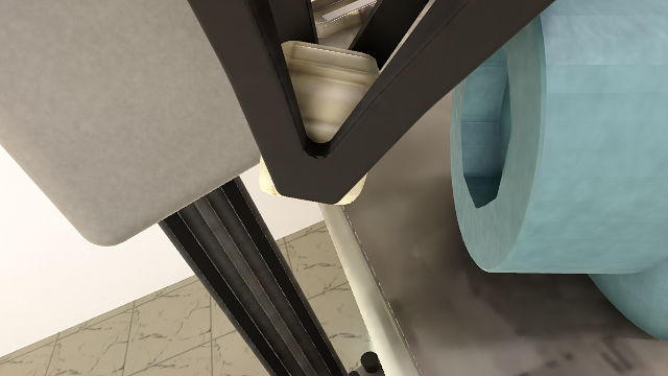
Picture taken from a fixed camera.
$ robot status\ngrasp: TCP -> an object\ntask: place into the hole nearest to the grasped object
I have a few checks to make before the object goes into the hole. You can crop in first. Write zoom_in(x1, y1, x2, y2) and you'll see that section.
zoom_in(250, 0, 600, 350)
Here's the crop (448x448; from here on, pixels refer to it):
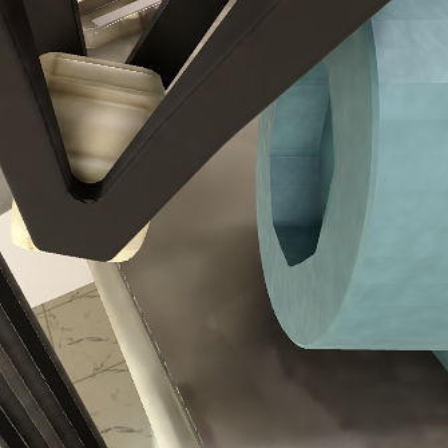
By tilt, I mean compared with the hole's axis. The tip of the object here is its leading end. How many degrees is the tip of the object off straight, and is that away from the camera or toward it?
6°, away from the camera
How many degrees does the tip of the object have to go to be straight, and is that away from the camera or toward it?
6°, toward the camera
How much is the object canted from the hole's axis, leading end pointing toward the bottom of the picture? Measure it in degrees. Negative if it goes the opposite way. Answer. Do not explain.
9
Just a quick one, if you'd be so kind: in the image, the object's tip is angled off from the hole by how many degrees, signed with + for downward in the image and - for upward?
+9°
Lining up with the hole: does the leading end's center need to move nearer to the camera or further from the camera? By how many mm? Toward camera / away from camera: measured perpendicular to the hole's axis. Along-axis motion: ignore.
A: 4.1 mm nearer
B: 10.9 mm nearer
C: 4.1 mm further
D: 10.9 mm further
A
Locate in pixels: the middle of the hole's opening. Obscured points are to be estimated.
[295, 158]
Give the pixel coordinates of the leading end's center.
[149, 171]
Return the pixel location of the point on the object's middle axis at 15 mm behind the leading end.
[76, 159]
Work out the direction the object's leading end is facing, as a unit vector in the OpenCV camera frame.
[0.99, 0.15, 0.08]
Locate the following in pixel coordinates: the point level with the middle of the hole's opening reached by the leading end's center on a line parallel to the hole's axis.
[289, 171]
